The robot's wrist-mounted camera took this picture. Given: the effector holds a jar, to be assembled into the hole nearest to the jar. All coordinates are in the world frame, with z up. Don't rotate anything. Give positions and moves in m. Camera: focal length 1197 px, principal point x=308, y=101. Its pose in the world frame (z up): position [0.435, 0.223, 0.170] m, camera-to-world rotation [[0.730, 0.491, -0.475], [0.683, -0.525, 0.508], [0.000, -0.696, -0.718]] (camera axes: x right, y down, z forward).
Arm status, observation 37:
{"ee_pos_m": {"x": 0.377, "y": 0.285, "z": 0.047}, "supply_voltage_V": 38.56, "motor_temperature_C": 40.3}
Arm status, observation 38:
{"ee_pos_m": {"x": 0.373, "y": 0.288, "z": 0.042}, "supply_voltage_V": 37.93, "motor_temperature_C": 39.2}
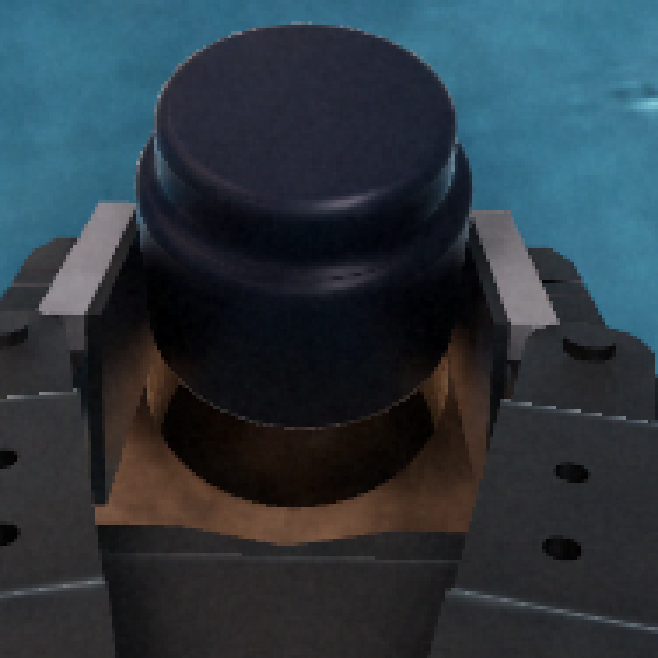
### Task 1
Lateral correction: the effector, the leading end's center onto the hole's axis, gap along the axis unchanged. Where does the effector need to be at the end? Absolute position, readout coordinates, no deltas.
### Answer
{"x": 0.374, "y": 0.286, "z": 0.042}
